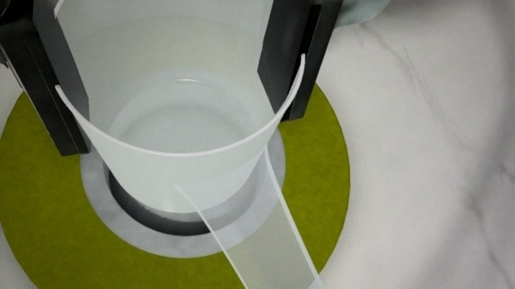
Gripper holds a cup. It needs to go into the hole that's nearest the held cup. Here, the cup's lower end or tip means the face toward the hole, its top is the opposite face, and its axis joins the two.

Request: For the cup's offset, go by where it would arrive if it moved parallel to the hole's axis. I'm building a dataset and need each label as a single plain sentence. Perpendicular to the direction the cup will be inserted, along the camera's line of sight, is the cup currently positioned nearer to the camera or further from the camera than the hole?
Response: It is positioned further from the camera.
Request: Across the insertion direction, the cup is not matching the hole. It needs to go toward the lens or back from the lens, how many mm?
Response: Toward the lens, 1.7 mm.
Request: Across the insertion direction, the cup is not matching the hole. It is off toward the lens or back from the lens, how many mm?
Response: Back from the lens, 1.7 mm.
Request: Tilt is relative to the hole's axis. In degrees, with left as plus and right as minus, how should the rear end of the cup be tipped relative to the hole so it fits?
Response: -3°
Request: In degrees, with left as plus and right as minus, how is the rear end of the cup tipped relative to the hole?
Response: +3°
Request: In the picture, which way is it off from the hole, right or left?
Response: left
